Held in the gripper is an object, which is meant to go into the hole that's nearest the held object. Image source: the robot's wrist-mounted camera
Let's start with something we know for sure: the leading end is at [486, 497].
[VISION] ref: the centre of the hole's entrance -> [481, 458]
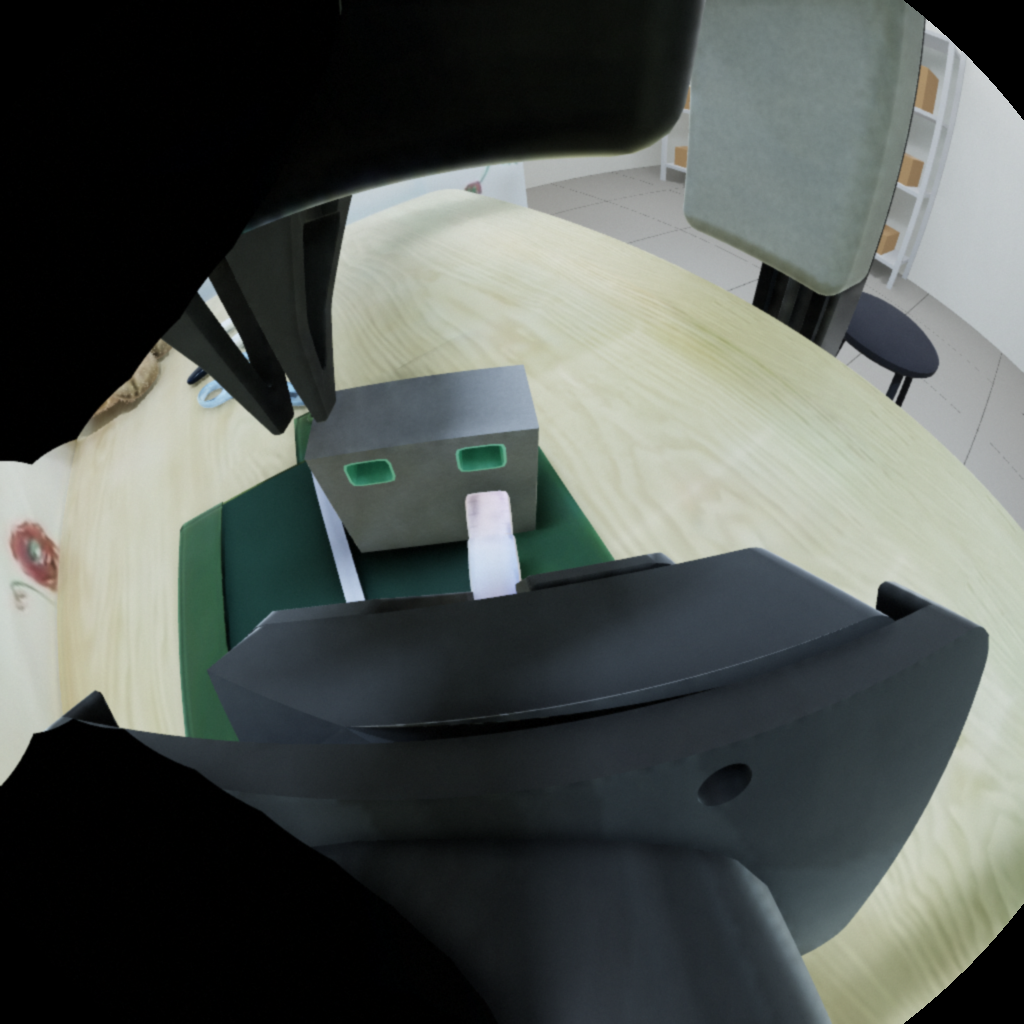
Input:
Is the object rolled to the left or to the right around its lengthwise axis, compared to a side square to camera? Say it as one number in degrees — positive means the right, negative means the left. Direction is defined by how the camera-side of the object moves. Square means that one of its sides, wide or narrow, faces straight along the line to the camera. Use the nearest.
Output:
+1

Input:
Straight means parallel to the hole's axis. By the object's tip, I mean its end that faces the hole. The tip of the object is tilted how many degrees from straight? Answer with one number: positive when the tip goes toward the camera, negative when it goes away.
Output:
-6°

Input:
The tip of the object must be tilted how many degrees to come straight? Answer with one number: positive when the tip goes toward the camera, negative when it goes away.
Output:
+6°

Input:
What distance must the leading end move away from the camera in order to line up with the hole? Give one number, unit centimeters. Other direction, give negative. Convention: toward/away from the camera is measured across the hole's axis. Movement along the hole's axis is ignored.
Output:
-0.43

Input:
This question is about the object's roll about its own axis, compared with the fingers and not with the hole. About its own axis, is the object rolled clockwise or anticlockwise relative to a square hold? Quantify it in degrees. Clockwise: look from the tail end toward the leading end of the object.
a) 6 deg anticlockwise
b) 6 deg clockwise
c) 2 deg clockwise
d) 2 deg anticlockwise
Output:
b
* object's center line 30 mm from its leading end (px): [494, 571]
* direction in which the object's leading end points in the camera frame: [-0.11, -0.77, 0.63]
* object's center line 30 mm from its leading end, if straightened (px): [496, 576]
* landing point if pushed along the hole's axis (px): [483, 465]
